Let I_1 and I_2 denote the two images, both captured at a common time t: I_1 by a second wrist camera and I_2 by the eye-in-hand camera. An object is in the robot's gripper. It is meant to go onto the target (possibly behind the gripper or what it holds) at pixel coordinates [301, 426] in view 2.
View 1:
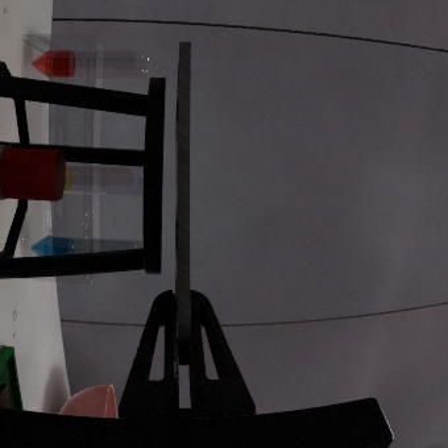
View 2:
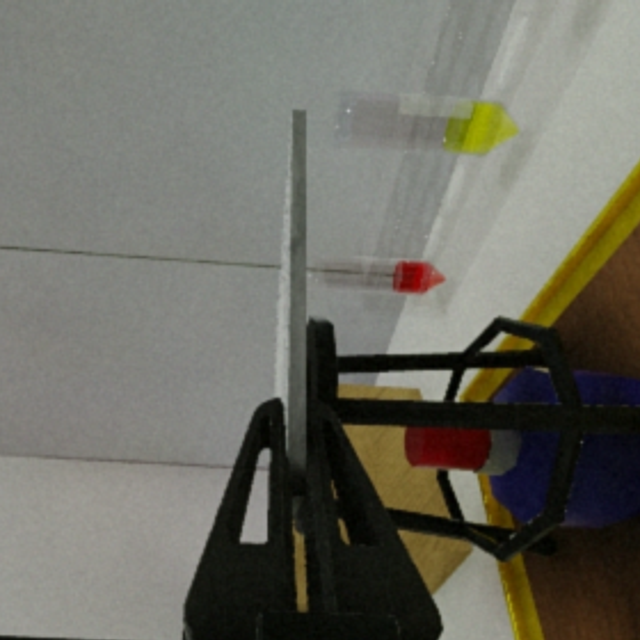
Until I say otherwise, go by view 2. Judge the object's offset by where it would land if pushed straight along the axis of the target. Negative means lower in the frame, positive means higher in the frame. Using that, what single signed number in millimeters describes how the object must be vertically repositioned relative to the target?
-23 mm
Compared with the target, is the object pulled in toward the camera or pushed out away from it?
Pulled in
